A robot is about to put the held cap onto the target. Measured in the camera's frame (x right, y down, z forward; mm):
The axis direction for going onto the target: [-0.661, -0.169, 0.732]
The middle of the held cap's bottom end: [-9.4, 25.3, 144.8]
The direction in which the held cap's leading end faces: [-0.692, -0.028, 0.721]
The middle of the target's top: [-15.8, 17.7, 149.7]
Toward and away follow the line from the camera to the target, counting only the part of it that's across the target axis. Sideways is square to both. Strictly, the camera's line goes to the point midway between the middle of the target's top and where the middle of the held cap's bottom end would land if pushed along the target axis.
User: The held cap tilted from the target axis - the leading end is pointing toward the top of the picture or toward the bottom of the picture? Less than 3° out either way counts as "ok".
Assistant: down
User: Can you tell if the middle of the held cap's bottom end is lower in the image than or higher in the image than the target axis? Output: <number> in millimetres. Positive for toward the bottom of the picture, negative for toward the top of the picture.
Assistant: 4.9
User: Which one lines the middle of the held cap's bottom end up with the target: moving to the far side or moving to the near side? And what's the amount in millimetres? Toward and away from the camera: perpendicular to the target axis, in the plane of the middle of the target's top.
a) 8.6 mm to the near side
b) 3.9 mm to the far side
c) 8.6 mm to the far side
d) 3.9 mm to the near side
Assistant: d
